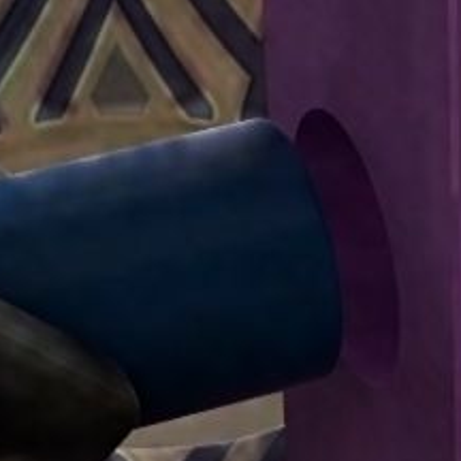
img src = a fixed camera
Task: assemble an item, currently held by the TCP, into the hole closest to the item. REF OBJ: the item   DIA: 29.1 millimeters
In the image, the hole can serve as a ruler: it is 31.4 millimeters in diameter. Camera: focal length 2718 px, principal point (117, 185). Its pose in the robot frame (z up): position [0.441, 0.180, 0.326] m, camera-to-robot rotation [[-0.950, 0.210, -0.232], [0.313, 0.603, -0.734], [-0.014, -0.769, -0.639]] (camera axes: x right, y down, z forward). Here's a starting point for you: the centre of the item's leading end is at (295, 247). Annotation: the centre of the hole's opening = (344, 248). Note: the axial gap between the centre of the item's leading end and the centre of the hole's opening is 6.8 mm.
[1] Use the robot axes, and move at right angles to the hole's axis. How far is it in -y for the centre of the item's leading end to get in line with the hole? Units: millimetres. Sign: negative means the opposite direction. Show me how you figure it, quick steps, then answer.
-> Move down in the image ≈ 1.2 mm, along [0.00, 0.69, -0.73]
Move away from the camera ≈ 4.6 mm, along [0.00, -0.73, -0.69]
y: 1.2 × 0.69 + 4.6 × -0.73 = -2.5 mm
So: +2.5
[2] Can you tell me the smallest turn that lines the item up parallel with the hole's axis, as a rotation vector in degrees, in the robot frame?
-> [0, -1, -1]
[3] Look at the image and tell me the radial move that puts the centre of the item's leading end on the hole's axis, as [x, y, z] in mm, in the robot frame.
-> [0.0, -2.5, -4.0]
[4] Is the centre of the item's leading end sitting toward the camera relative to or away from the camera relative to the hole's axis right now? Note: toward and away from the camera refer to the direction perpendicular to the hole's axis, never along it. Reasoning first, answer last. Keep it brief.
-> Leading end at (295, 247), hole at (344, 248)
Gap along the axis ≈ 6.8 mm
Pushed straight in, it lands at (354, 234)
Its miss has a component of 12.9 px toward the camera
Scale that way ≈ 2.82 px/mm
Offset = 12.9 / 2.82 = 4.6 mm
So: toward
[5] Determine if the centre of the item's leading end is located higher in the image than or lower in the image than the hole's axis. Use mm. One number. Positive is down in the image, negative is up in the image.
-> -1.2
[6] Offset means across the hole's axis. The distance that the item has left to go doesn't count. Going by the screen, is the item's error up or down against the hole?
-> The error is up on the screen.
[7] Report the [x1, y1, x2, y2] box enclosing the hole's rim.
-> [292, 108, 400, 386]
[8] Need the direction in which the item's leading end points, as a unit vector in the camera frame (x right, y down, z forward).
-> [0.95, -0.22, 0.23]
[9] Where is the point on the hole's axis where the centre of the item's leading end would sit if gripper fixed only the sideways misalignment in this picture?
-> (286, 261)
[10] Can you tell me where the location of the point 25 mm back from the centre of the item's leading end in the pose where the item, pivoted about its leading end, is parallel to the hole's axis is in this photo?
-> (74, 299)
